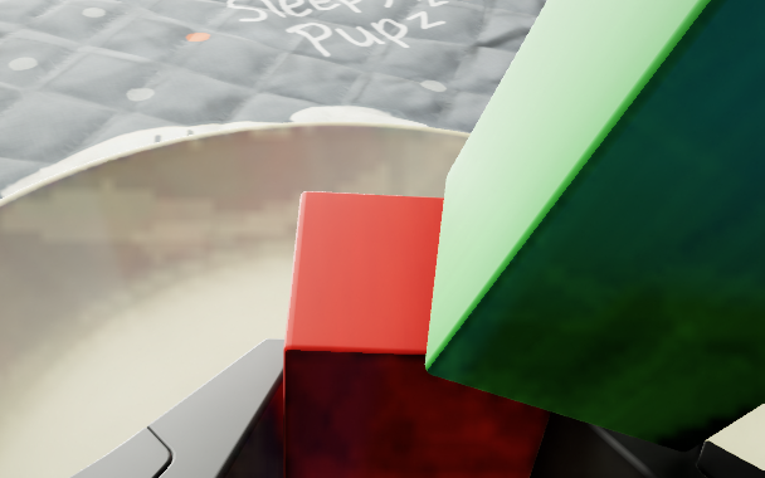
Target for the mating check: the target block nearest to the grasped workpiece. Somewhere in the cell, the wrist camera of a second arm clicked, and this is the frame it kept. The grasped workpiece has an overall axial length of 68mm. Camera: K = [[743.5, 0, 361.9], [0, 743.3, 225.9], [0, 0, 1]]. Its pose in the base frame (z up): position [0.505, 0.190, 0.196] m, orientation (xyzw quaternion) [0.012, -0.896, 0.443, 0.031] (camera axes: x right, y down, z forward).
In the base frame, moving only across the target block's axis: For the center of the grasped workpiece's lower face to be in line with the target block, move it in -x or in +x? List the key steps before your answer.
Move right ≈ -16.4 mm, along [-0.96, 0.27, 0.00]
Move away from the camera ≈ 9.2 mm, along [-0.27, -0.96, 0.00]
x: -16.4 × -0.96 + 9.2 × -0.27 = 13.3 mm
So: +x
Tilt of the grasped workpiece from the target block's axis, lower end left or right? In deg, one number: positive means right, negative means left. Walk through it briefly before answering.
Lower end at (554, 303)
30 mm back along its center line: (737, 101)
If it were straight, that would be at (633, 45)
The difference has a component of 107.5 px right
At about 12.78 px/mm, that's 107.5 / 12.78 = 8.4 mm
Its top leans asin(8.4 / 30) = 16° that way, so its lower end points left
So: -16
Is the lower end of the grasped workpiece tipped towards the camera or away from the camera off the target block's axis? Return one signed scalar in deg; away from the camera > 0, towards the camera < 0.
9
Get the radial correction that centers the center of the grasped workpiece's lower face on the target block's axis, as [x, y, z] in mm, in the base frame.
[13.4, -13.2, 0.0]
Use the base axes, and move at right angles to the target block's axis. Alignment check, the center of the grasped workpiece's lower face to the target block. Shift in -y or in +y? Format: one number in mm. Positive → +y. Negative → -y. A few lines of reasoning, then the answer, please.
Move right ≈ -16.4 mm, along [-0.96, 0.27, 0.00]
Move away from the camera ≈ 9.2 mm, along [-0.27, -0.96, 0.00]
y: -16.4 × 0.27 + 9.2 × -0.96 = -13.3 mm
So: -13.3
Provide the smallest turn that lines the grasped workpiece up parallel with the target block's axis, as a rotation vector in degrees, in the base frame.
[12, 14, 0]
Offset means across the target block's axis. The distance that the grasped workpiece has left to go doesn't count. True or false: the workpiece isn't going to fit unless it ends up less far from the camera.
False
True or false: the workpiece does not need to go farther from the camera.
False
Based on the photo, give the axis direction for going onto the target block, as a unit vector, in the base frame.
[0.00, 0.00, -1.00]
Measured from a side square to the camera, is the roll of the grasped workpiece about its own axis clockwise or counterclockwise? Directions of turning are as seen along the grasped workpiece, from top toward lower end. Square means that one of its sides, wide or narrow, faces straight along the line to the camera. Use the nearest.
Counterclockwise
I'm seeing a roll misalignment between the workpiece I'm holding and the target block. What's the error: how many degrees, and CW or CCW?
7° CW
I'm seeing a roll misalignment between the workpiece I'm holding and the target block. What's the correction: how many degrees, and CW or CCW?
7° CCW
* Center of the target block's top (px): (418, 262)
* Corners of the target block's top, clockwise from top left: (299, 185), (521, 196), (572, 362), (281, 350)
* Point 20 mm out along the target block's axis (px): (438, 125)
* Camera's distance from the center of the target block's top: 9.5 cm
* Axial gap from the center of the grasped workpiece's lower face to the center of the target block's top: 6.1 mm
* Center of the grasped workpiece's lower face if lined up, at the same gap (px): (424, 224)
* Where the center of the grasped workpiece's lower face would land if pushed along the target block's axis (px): (542, 342)
